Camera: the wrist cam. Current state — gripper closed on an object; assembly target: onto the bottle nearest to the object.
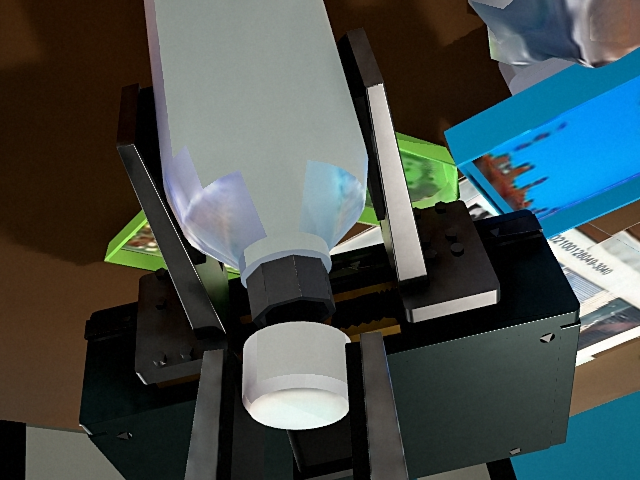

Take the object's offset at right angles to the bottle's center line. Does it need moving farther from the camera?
No.
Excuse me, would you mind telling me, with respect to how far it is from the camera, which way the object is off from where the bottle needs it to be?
Too far from the camera
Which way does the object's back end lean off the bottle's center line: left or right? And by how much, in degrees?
8° left
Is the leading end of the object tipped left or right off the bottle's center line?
Right
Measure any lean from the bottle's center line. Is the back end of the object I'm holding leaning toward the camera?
Yes.
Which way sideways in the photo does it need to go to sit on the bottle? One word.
right
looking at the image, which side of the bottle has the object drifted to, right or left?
left
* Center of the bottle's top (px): [294, 316]
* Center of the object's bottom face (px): [297, 349]
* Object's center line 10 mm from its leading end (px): [299, 395]
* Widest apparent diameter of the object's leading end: 108 px
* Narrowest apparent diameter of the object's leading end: 53 px
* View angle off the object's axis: 61°
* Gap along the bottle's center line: 5.2 mm
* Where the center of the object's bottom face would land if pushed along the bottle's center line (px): [293, 326]
